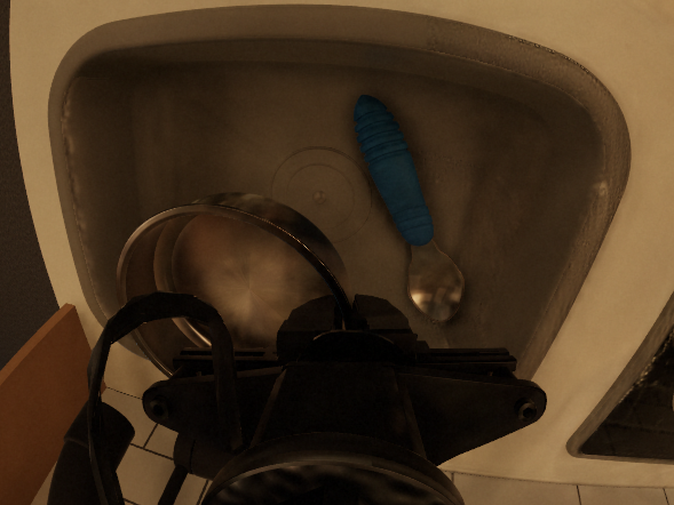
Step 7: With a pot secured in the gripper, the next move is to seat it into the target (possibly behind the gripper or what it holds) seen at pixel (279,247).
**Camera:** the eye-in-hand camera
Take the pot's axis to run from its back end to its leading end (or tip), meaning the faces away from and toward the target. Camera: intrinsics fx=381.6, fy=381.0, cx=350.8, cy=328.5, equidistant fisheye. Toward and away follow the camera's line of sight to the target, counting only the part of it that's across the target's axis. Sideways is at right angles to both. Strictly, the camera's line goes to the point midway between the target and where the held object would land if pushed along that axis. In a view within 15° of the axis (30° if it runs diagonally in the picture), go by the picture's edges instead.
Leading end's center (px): [250, 287]
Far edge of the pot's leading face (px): [214, 342]
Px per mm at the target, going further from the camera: 2.2
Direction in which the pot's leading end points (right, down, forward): [0.14, -0.62, 0.77]
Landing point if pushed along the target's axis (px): [251, 286]
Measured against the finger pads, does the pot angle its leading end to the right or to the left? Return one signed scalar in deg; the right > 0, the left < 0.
7.8
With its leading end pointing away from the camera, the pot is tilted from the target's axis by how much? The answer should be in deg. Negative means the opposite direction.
0.0
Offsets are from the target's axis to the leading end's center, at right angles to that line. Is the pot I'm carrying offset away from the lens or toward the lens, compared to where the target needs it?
It's offset away from the lens.
